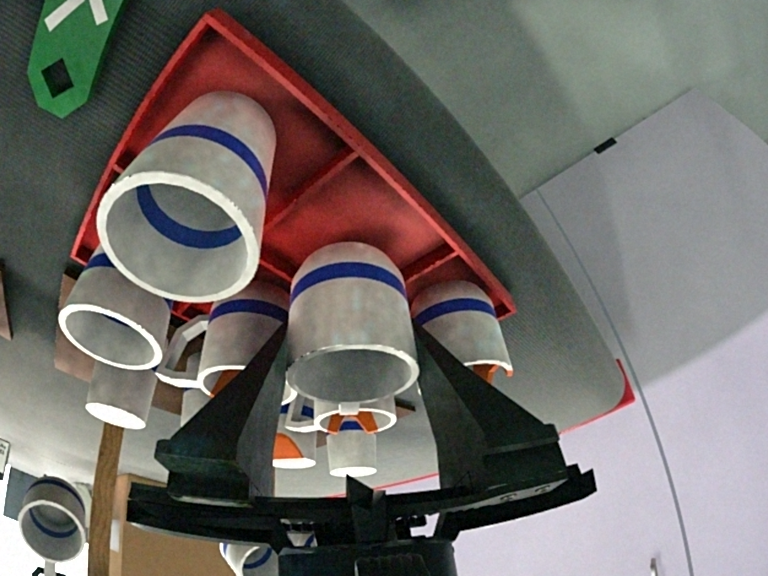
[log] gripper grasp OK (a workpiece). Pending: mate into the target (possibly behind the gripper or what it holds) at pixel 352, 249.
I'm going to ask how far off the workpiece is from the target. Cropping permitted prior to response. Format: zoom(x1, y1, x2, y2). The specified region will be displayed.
zoom(190, 0, 620, 430)
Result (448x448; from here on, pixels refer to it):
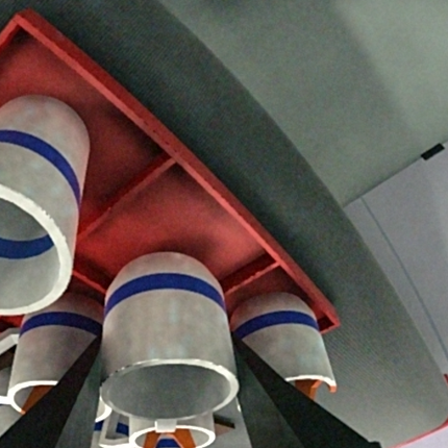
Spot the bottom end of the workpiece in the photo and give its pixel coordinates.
[163, 288]
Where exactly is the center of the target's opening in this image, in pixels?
[169, 260]
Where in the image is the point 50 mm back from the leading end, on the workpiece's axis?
[168, 377]
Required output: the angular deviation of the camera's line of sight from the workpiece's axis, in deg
48 degrees
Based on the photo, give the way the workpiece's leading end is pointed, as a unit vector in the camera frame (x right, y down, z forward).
[-0.10, -0.76, 0.64]
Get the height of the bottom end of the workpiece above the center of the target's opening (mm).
4.9 mm
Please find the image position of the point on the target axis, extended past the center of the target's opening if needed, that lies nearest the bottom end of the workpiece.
[170, 267]
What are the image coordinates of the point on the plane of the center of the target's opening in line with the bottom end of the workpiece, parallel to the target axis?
[163, 280]
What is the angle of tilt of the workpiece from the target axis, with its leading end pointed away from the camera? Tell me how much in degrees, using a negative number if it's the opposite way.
1
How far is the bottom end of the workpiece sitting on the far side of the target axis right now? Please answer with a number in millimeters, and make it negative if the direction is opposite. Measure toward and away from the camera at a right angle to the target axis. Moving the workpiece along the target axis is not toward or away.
14.2
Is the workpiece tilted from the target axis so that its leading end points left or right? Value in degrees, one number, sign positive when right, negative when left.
-1
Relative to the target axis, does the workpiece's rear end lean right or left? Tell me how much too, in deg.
Right, 1 degree
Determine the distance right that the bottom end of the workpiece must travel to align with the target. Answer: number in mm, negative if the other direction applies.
3.4
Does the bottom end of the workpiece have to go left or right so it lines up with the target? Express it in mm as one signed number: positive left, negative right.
-3.4
